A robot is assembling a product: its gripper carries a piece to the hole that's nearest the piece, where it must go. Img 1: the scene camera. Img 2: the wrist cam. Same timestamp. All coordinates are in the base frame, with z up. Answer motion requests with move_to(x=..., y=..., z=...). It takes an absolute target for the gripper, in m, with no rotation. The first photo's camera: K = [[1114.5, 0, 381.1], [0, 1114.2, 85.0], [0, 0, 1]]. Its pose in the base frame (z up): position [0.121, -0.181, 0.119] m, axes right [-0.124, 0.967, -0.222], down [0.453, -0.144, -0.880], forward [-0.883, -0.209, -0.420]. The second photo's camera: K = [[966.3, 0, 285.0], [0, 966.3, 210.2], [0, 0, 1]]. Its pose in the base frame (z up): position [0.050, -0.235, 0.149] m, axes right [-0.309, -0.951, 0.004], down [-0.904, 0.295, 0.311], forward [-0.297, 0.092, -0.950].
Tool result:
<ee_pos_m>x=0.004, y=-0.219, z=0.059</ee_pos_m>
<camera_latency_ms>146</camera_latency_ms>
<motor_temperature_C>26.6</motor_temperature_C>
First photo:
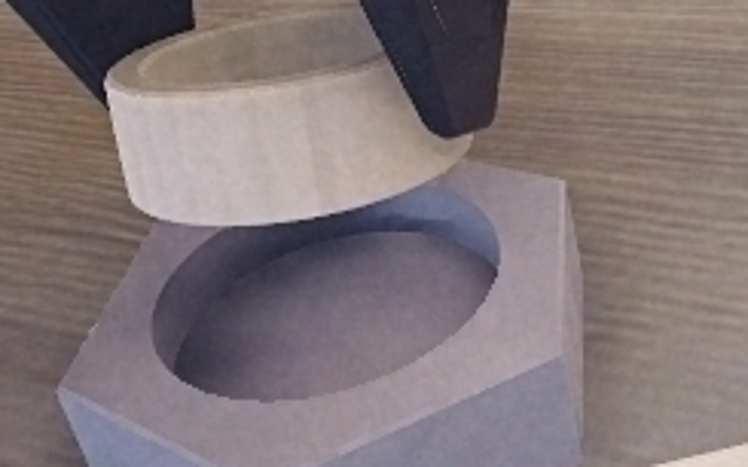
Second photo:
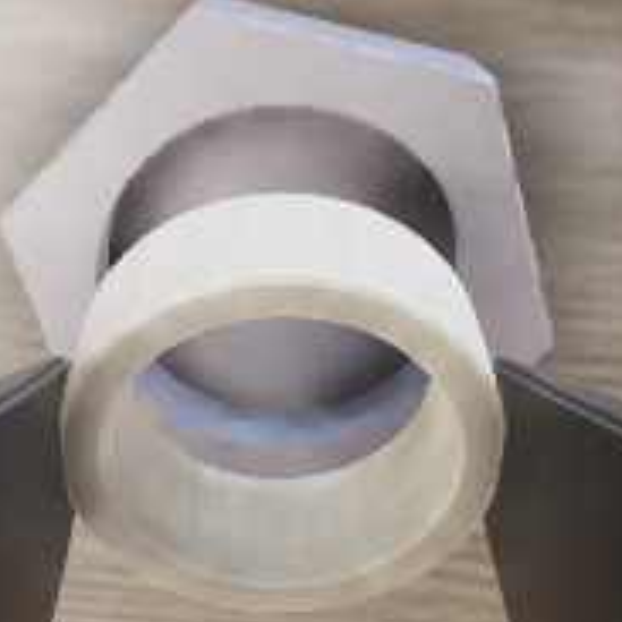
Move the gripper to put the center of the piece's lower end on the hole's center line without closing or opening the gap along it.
move_to(x=0.006, y=-0.220, z=0.059)
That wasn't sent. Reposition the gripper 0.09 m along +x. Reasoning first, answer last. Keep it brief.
Now at x=0.004, y=-0.219, z=0.059
Move by x=0.090, y=0.000, z=0.000
x: 0.004 + 0.090 = 0.094
y: -0.219 + 0.000 = -0.219
z: 0.059 + 0.000 = 0.059
=> move_to(x=0.094, y=-0.219, z=0.059)
